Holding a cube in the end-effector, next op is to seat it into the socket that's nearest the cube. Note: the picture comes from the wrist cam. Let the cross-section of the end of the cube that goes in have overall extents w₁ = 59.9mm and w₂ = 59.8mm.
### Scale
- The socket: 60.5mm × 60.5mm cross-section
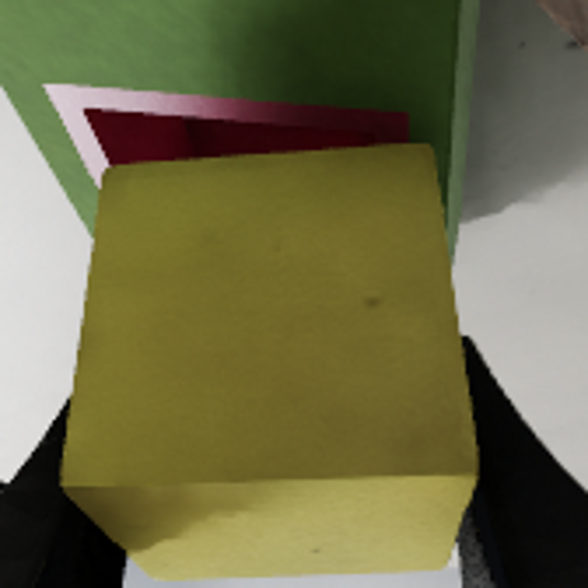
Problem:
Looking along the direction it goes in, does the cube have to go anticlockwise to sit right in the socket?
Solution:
Yes
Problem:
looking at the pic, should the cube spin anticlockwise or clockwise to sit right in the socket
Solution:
anticlockwise
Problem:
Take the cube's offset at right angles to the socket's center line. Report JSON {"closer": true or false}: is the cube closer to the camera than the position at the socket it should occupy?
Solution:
{"closer": true}
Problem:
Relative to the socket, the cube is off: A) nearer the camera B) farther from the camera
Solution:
A
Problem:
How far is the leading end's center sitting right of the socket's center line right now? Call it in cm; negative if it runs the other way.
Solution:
0.90
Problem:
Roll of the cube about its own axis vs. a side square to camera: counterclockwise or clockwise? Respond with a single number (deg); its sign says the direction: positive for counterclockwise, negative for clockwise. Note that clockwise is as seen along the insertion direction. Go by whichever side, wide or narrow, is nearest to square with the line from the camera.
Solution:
5
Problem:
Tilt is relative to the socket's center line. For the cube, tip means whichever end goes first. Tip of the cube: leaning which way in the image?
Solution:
Left
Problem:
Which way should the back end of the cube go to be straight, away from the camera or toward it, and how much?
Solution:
Away from the camera, 6 degrees.
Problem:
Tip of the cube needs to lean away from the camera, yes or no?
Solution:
No
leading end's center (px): (279, 248)
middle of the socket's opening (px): (247, 211)
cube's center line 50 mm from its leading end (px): (282, 480)
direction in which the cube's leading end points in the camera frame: [0.00, -0.85, 0.53]
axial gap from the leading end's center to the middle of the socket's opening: 1.16 cm
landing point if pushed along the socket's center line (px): (291, 204)
